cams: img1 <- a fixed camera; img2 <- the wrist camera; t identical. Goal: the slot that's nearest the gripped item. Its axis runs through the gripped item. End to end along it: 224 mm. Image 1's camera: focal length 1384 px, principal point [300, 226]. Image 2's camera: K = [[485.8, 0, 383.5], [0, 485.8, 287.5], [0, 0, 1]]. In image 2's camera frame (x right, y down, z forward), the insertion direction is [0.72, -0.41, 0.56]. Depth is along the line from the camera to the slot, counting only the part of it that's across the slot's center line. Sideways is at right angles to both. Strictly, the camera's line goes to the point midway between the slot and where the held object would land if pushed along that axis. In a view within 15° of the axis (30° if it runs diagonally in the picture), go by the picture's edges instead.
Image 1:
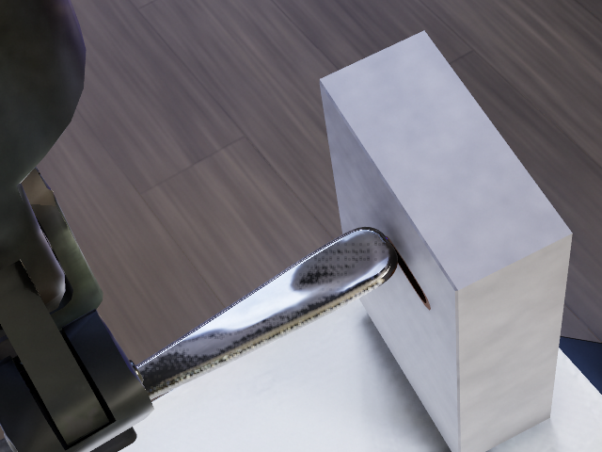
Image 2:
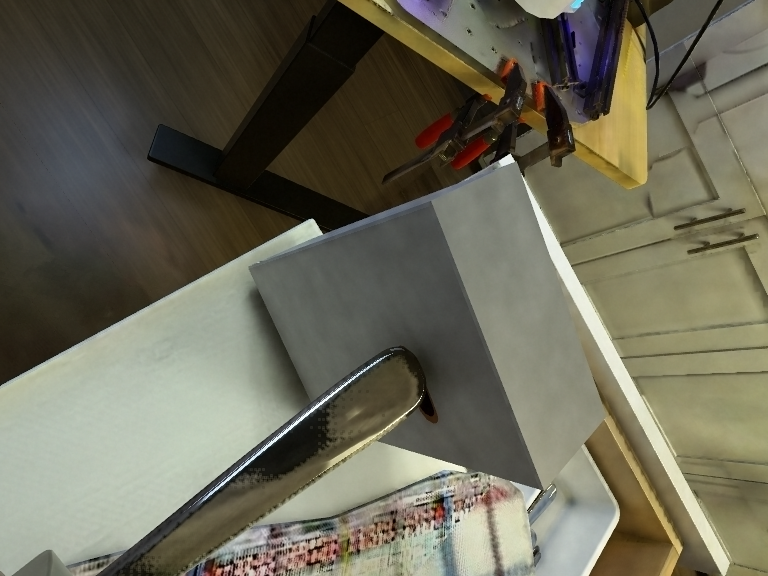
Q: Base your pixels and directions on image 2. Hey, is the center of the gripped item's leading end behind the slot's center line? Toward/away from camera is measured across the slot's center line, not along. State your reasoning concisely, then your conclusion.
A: Image 2: leading end at [419, 366], slot at [416, 385]
Image 1: leading end at [390, 242], slot at [407, 273]
Let g be the gap along the axis, d the offset away from image 2's camera, and s the offset downward in image 2
s ≈ -3.7 mm
In image 2 it looks -3.8 mm out along the axis: 0.86 g + 0.51 d + 0.01 s = -3.8
In image 1 it looks -9.5 mm across the axis (down is positive): 0.78 d + 0.62 s = -9.5
Solving: g = 1.1 mm, d = -9.2 mm
Answer: No
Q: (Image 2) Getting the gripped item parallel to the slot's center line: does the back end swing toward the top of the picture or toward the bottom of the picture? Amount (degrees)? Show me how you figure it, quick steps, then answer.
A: Leading end at [419, 366]
50 mm back along its center line: [261, 482]
If it were straight, that would be at [263, 480]
The difference has a component of 0.5 px toward the bottom of the picture
At about 4.59 px/mm, that's 0.5 / 4.59 = 0.1 mm
Its back end leans asin(0.1 / 50) = 0° that way
Answer: 0°
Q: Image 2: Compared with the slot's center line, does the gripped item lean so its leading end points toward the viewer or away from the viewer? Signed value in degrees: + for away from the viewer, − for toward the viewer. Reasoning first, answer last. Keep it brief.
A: Leading end at [419, 366]
50 mm back along its center line: [261, 482]
If it were straight, that would be at [263, 480]
The difference has a component of 3.8 px away from the viewer
At about 0.95 px/mm, that's 3.8 / 0.95 = 4.0 mm
Its back end leans asin(4.0 / 50) = 5° that way, so its leading end points toward the viewer
Answer: -5
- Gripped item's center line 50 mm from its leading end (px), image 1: [232, 333]
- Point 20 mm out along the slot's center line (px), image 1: [343, 304]
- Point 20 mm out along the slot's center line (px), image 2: [365, 423]
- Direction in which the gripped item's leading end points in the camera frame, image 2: [0.75, -0.45, 0.49]
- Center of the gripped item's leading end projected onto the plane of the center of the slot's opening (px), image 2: [422, 364]
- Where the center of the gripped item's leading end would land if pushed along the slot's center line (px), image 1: [394, 241]
